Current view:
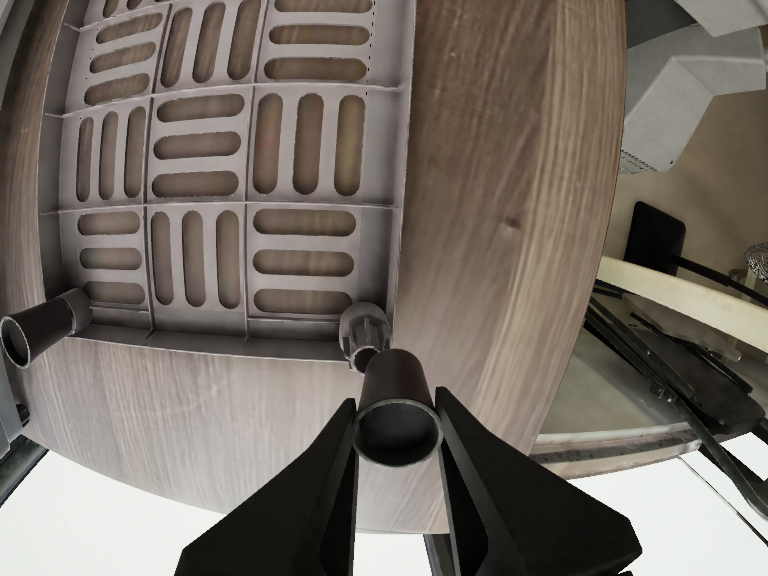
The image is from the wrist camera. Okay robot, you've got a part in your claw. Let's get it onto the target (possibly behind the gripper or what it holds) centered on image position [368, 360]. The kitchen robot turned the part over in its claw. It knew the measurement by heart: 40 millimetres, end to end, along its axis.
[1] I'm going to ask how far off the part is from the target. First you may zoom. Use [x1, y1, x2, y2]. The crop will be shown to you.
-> [320, 320, 470, 470]
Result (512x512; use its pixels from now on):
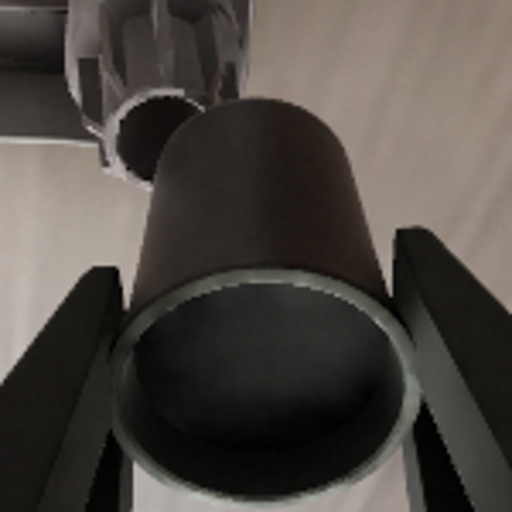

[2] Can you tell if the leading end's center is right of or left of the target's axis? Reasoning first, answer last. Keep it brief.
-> Leading end at [253, 179], target at [164, 139]
Gap along the axis ≈ 3.9 mm
Pushed straight on, it lands at [249, 164]
Its miss has a component of 78.1 px right
Scale that way ≈ 8.51 px/mm
Offset = 78.1 / 8.51 = 9.2 mm
Final answer: right

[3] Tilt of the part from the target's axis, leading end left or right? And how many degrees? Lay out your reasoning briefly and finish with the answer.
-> Leading end at [253, 179]
30 mm back along its center line: [260, 332]
If it were straight, that would be at [295, 331]
The difference has a component of 35.2 px left
At about 10.74 px/mm, that's 35.2 / 10.74 = 3.3 mm
Its back end leans asin(3.3 / 30) = 6° that way, so its leading end points right
Final answer: 6° right

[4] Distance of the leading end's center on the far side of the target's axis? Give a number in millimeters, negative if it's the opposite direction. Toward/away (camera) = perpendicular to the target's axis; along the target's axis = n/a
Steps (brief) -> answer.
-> Leading end at [253, 179], target at [164, 139]
Gap along the axis ≈ 3.9 mm
Pushed straight on, it lands at [249, 164]
Its miss has a component of 41.1 px farther from the camera
Scale that way ≈ 7.45 px/mm
Offset = 41.1 / 7.45 = 5.5 mm
Final answer: +5.5
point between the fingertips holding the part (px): [257, 295]
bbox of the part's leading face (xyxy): [155, 91, 350, 260]
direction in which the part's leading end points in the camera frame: [0.00, -0.26, 0.97]
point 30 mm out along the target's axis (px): [184, 282]
